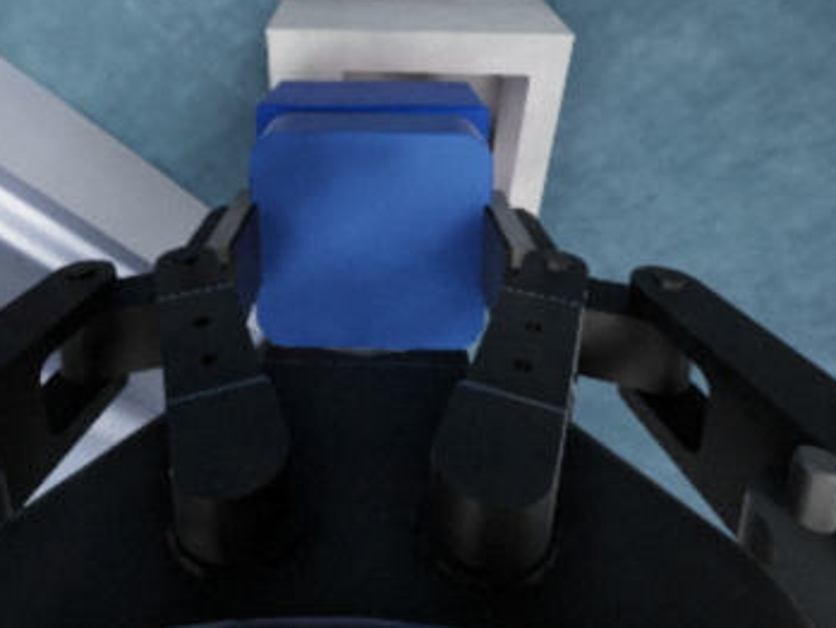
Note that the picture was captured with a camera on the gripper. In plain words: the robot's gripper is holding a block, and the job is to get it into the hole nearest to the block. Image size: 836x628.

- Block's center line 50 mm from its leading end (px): (369, 234)
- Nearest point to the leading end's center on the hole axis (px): (428, 172)
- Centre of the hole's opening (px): (426, 155)

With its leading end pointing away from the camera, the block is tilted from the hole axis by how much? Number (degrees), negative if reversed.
14

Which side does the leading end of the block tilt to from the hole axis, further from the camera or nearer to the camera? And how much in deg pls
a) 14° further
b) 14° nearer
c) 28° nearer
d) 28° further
a

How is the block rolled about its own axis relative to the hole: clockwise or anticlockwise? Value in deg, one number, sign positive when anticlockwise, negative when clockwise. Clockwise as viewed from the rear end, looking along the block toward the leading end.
1
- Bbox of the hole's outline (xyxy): [336, 70, 530, 229]
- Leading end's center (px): (372, 171)
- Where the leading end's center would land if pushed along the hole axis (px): (372, 154)
